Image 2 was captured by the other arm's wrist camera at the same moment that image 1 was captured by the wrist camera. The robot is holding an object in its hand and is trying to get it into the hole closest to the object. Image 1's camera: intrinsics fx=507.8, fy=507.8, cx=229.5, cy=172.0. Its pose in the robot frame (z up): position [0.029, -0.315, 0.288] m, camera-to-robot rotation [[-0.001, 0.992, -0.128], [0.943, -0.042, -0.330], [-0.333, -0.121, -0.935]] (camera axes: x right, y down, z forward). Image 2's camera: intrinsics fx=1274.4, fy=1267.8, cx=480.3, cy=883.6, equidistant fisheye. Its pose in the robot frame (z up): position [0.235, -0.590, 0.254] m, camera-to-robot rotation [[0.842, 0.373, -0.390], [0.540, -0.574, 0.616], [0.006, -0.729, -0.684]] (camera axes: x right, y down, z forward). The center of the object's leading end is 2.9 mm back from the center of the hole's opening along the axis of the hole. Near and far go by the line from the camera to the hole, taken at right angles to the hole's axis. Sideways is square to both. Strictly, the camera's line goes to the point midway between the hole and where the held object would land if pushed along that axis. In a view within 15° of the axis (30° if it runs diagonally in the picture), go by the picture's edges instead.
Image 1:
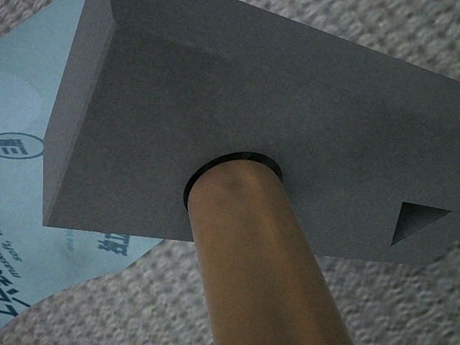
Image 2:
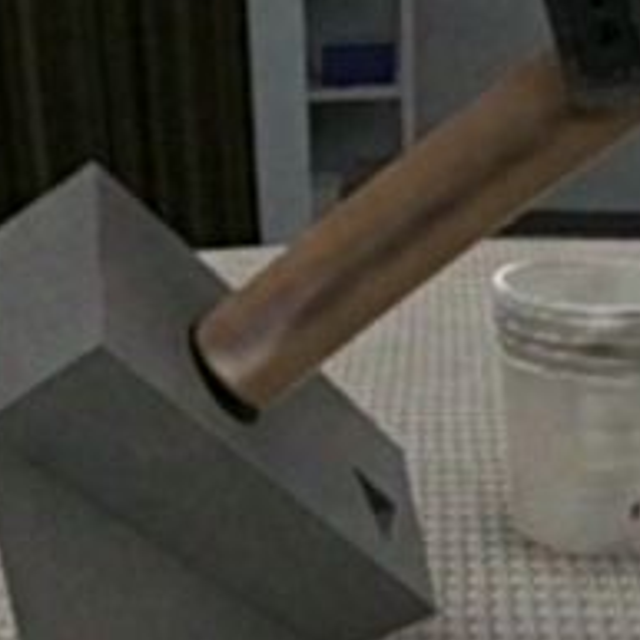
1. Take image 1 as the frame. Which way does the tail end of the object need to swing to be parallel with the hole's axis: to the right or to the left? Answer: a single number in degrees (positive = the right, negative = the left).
+1

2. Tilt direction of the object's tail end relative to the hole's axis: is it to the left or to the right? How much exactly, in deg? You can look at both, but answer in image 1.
1 degree left

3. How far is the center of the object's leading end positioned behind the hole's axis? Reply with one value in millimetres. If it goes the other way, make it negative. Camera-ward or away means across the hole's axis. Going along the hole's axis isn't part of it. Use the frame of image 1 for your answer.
-0.1

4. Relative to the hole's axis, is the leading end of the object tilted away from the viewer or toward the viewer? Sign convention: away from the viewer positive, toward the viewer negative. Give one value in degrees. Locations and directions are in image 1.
+11

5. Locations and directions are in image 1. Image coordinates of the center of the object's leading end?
[234, 197]

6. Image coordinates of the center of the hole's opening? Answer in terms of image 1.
[233, 190]

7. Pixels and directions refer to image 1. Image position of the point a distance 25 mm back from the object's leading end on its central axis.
[253, 254]

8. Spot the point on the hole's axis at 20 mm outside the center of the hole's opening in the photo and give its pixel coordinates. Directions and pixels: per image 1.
[252, 241]

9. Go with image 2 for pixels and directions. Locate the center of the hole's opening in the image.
[224, 372]

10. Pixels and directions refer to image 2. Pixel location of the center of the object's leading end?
[233, 367]

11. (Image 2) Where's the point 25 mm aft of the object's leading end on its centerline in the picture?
[305, 306]

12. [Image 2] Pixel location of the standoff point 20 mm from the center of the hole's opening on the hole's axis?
[290, 336]

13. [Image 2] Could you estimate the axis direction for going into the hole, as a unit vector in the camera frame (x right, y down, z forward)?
[-0.88, 0.31, 0.36]

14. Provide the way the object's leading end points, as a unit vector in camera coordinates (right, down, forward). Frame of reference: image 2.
[-0.78, 0.45, 0.43]

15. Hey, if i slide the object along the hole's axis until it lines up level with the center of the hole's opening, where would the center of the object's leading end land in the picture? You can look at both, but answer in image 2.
[223, 372]

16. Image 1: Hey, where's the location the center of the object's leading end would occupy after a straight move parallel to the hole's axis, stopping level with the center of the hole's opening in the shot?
[232, 190]
